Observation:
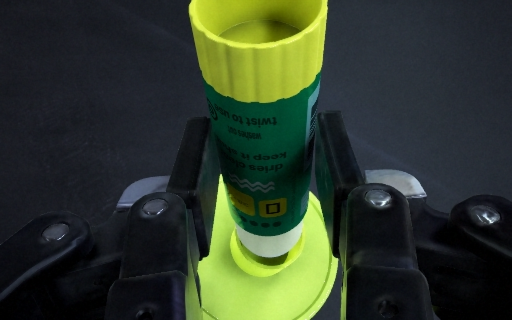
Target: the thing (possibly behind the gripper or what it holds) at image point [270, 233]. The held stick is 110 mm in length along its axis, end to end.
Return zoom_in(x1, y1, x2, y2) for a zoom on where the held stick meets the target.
zoom_in(160, 40, 400, 280)
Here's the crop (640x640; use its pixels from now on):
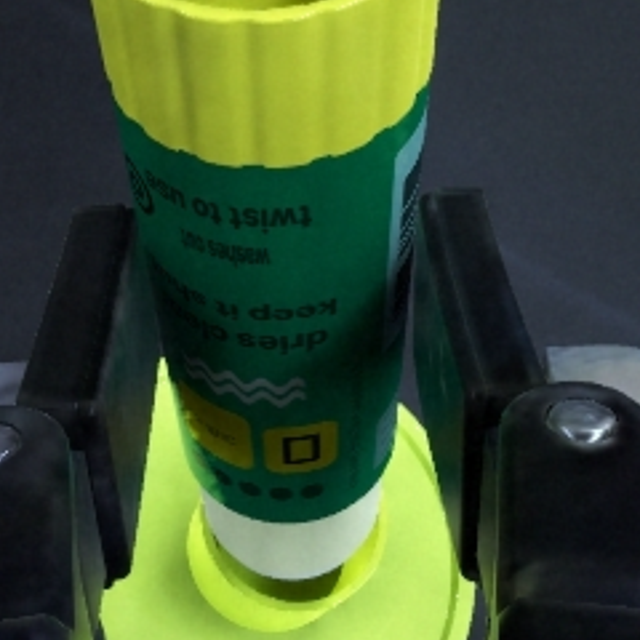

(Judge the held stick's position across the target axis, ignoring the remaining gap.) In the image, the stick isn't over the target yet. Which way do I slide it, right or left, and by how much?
Right, 1.5 mm

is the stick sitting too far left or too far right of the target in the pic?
too far left

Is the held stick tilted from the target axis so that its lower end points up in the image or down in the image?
down

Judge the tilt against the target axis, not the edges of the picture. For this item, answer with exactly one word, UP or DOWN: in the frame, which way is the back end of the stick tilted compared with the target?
UP

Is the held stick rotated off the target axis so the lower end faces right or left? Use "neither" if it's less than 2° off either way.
right

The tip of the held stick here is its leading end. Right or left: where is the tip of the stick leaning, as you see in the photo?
right

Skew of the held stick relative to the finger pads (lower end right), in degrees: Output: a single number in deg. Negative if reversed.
-1

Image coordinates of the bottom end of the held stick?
(292, 507)

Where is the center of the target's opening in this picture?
(295, 515)

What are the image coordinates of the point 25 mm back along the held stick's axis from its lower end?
(288, 426)

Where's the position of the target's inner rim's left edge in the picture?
(209, 512)

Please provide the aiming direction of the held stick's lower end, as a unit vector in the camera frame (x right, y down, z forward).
[0.05, 0.58, 0.81]

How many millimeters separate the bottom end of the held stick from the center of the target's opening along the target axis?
6.3 mm

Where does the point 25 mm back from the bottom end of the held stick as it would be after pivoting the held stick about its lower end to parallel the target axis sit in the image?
(321, 467)

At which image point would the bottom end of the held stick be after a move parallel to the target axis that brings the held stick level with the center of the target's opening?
(286, 515)
